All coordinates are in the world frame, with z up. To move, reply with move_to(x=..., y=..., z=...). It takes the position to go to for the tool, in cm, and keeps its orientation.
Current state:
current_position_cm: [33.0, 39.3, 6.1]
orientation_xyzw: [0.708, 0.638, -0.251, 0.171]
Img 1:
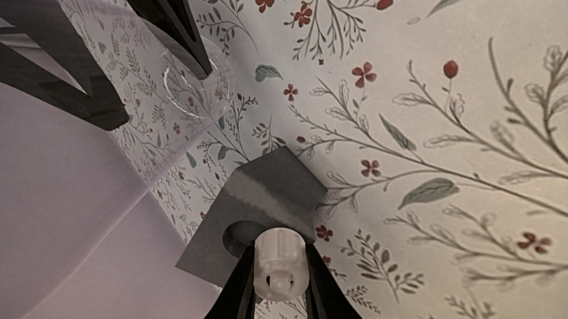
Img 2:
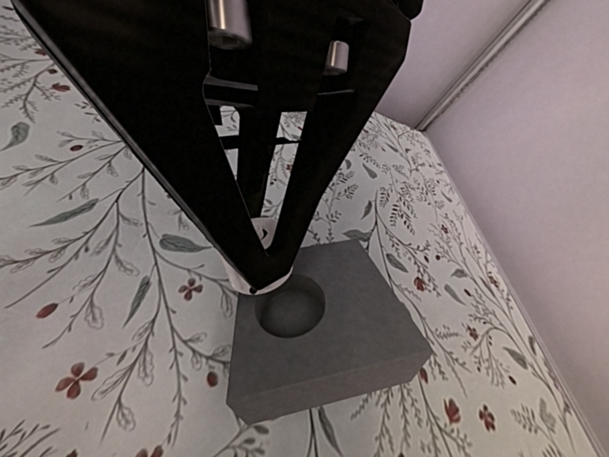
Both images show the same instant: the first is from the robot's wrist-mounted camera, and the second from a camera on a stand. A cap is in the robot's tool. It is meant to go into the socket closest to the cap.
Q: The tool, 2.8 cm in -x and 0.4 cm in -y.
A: move_to(x=30.2, y=38.9, z=6.1)
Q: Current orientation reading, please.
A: [0.708, 0.638, -0.251, 0.171]
